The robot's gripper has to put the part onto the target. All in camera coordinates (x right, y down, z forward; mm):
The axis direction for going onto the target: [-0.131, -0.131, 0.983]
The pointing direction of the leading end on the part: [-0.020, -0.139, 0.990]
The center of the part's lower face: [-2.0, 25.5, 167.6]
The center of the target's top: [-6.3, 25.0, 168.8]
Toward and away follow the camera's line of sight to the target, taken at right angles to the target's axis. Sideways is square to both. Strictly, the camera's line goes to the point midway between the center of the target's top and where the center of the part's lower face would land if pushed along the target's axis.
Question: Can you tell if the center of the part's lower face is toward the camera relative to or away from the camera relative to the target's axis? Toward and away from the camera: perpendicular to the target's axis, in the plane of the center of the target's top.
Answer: away
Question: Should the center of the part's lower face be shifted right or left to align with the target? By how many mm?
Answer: left, 4 mm
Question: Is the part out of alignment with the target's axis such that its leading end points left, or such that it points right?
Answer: right
